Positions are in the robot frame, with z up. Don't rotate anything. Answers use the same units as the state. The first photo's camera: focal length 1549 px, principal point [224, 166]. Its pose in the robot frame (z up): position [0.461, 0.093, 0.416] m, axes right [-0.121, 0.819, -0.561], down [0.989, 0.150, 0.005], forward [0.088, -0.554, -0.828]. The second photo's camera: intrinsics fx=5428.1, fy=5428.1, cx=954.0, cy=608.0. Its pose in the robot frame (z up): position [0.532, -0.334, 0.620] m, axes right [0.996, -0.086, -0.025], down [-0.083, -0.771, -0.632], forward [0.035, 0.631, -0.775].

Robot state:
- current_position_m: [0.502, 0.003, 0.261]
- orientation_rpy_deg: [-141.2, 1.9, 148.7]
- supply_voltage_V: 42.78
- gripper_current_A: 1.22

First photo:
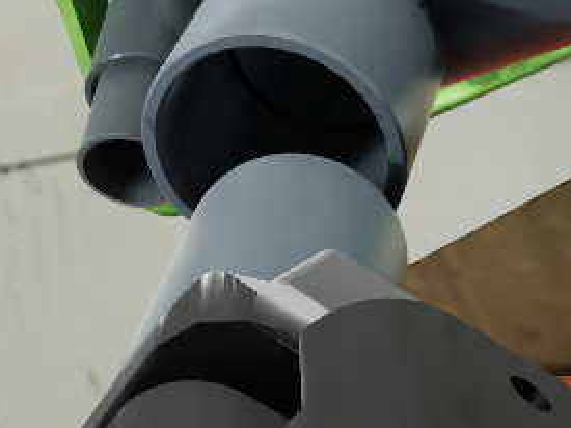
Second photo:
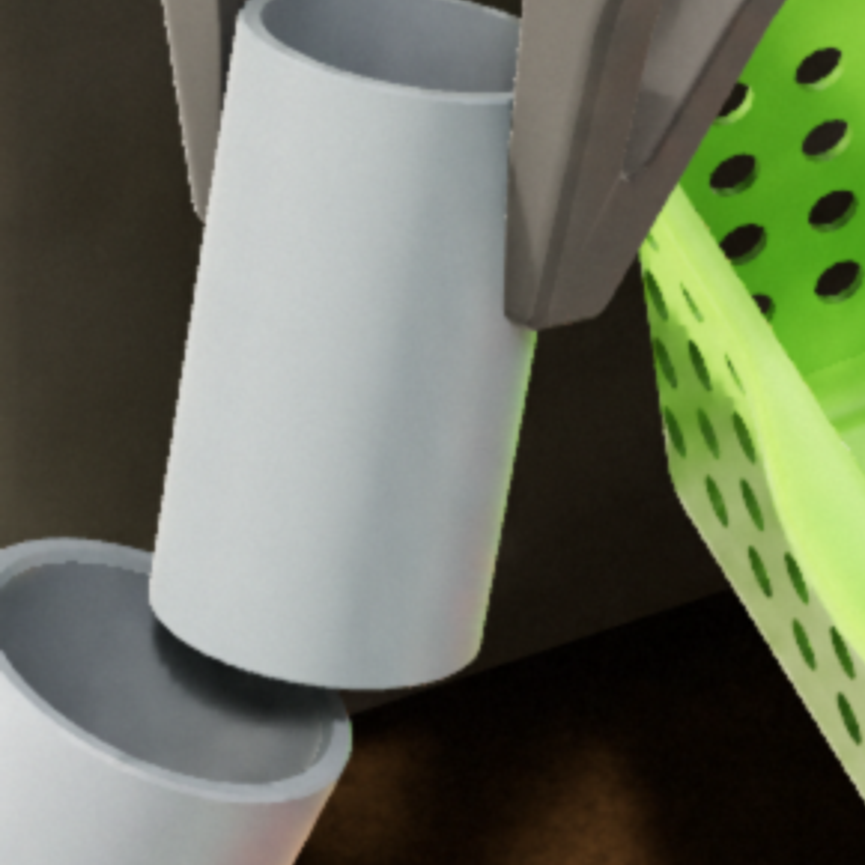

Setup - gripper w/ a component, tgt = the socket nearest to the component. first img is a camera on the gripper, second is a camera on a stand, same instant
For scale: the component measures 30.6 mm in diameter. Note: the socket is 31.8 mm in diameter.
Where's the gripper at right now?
[0.502, 0.003, 0.261]

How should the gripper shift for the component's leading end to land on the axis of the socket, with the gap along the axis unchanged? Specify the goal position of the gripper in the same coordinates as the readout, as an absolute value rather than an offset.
[0.492, 0.000, 0.268]
